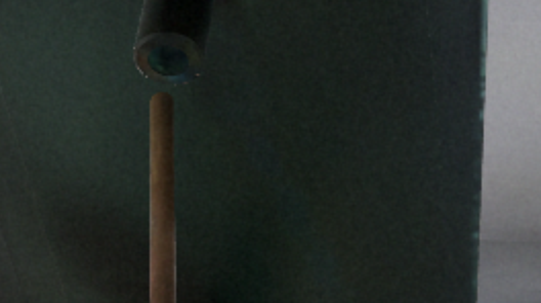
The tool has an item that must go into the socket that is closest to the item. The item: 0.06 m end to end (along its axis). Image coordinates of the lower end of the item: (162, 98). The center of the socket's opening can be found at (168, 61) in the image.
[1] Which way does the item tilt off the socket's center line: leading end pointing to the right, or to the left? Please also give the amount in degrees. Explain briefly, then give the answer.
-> Leading end at (162, 98)
20 mm back along its center line: (162, 247)
If it were straight, that would be at (136, 239)
The difference has a component of 26.8 px to the right
At about 10.11 px/mm, that's 26.8 / 10.11 = 2.7 mm
Its rear end leans asin(2.7 / 20) = 8° that way, so its leading end points to the left
So: 8° left
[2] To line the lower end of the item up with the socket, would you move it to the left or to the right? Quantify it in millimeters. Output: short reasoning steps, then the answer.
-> Leading end at (162, 98), socket at (168, 61)
Gap along the axis ≈ 6.1 mm
Pushed straight in, it lands at (169, 60)
Its miss has a component of 0.6 px to the right
Scale that way ≈ 9.04 px/mm
Offset = 0.6 / 9.04 = 0.1 mm
So: 0.1 mm left
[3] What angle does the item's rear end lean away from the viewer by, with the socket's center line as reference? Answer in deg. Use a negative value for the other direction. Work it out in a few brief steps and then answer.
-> Leading end at (162, 98)
20 mm back along its center line: (162, 247)
If it were straight, that would be at (136, 239)
The difference has a component of 4.6 px away from the viewer
At about 6.52 px/mm, that's 4.6 / 6.52 = 0.7 mm
Its rear end leans asin(0.7 / 20) = 2° that way, so its leading end points toward the viewer
So: 2
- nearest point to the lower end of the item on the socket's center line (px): (161, 99)
